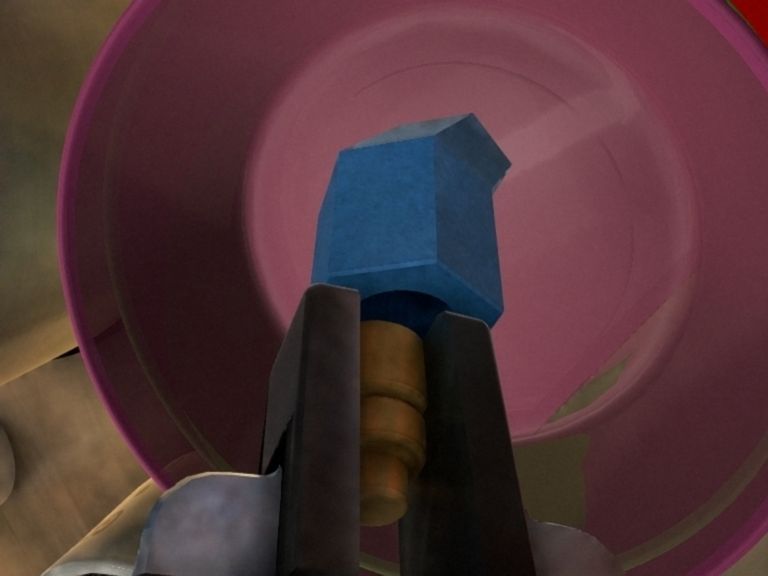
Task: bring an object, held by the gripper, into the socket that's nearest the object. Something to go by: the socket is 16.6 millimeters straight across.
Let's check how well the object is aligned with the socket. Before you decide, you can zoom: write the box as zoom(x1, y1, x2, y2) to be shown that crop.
zoom(220, 150, 600, 530)
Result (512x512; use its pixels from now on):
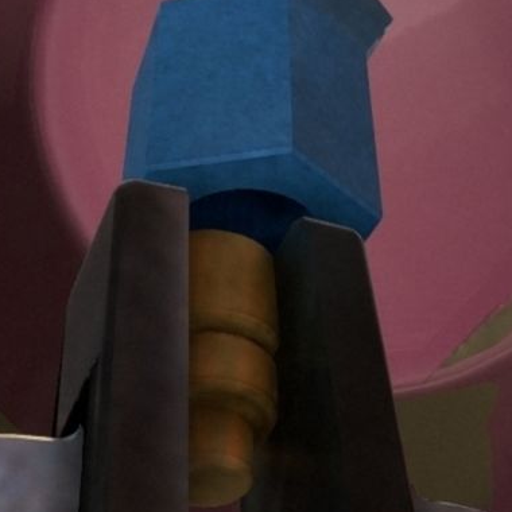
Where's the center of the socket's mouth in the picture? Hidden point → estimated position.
(244, 236)
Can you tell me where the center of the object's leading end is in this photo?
(207, 277)
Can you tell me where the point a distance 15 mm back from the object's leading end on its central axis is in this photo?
(206, 397)
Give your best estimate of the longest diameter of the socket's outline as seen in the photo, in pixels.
150
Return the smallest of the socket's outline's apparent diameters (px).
89
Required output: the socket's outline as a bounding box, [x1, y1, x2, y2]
[170, 189, 320, 278]
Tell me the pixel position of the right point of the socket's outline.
(321, 238)
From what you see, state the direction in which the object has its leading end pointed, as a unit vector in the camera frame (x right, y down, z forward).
[-0.01, -0.68, 0.73]
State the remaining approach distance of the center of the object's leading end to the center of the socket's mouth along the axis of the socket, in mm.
5.5 mm
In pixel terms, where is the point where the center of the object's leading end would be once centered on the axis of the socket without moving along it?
(244, 278)
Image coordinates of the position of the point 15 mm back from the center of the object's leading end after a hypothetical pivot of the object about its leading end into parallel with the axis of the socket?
(202, 408)
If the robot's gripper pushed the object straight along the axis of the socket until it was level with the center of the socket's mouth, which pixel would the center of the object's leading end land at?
(209, 235)
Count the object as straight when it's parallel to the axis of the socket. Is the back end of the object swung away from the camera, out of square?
No
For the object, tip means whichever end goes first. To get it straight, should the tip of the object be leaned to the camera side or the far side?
Lean it 8° to the camera side.
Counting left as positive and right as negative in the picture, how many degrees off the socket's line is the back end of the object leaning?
-2°
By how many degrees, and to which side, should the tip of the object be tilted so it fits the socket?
2° to the right
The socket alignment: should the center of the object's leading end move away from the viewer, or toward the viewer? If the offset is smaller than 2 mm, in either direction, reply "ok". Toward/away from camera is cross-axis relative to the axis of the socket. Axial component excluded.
ok
